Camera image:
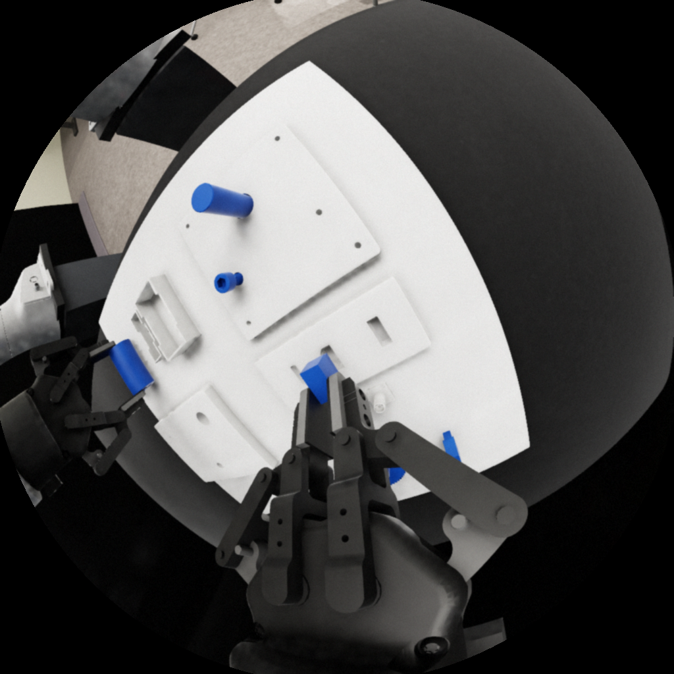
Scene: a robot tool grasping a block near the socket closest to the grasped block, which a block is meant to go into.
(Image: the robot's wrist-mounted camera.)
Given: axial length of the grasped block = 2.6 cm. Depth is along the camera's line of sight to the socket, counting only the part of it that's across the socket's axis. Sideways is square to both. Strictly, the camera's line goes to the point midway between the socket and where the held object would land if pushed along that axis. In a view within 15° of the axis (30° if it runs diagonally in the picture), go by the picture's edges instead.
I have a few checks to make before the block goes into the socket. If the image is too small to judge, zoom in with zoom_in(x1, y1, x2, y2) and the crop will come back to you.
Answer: zoom_in(270, 320, 370, 420)
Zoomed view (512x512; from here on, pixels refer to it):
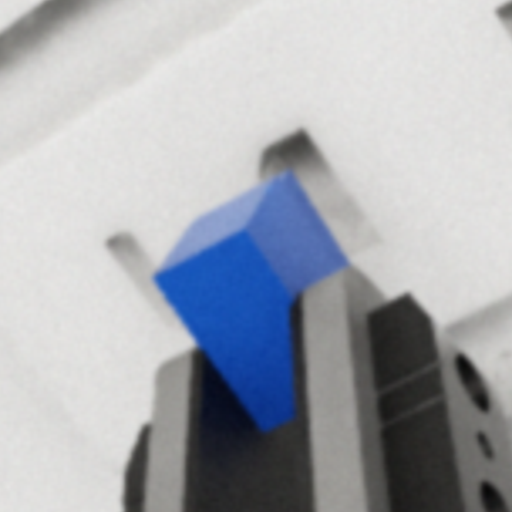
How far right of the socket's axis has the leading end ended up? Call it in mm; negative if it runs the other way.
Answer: 0.3
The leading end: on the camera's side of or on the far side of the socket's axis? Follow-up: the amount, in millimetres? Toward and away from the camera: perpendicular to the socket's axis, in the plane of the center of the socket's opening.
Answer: Far side, 0.6 mm
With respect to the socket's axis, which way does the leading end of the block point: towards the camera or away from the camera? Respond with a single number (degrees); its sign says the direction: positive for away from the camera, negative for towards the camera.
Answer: 5
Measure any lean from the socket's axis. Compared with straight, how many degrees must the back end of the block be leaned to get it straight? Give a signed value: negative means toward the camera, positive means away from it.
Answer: +5°
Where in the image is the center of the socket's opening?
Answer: (312, 203)
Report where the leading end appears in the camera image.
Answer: (299, 238)
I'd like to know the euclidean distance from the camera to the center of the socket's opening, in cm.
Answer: 15.8 cm
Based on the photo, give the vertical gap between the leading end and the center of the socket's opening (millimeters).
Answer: 8.7 mm
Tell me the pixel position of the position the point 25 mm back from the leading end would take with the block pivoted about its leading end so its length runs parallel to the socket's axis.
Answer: (250, 346)
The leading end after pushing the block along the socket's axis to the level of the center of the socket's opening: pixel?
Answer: (313, 208)
